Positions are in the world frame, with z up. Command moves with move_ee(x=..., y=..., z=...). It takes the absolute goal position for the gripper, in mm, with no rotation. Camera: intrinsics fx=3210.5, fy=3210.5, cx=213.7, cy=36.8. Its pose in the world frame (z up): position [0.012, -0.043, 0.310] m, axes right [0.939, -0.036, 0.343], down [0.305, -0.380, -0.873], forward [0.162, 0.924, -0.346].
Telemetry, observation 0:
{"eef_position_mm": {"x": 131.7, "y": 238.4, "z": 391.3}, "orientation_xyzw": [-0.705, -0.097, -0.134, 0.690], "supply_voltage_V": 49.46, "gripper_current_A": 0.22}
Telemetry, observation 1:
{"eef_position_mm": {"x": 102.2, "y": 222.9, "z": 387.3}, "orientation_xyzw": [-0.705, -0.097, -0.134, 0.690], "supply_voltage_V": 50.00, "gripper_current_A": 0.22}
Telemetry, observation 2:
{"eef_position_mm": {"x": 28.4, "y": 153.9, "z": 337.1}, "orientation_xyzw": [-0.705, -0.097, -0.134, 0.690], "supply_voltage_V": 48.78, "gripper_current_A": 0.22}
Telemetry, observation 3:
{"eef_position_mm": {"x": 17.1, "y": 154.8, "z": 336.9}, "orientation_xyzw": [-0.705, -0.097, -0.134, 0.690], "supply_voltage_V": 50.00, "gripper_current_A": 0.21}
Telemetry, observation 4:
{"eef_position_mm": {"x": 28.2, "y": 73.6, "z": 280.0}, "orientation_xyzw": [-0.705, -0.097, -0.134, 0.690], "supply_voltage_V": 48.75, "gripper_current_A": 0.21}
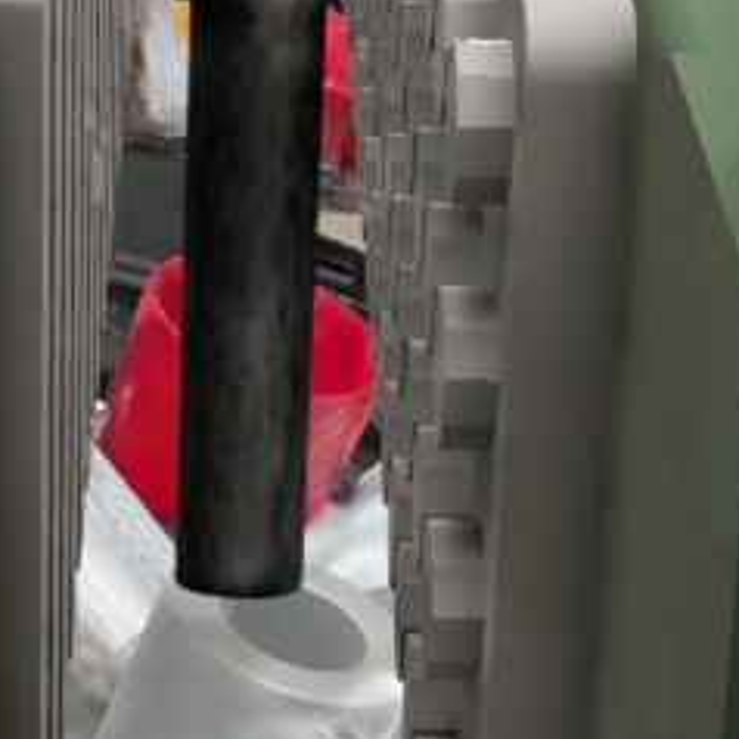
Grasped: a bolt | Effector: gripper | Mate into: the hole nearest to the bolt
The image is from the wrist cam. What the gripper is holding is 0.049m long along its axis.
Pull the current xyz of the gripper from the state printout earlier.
{"x": 28.2, "y": 73.6, "z": 280.0}

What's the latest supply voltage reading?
48.75 V

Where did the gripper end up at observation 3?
{"x": 17.1, "y": 154.8, "z": 336.9}

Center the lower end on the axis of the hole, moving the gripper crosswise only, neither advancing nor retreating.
move_ee(x=31.8, y=76.2, z=280.0)

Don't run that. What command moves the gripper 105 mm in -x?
move_ee(x=-76.8, y=73.6, z=280.0)
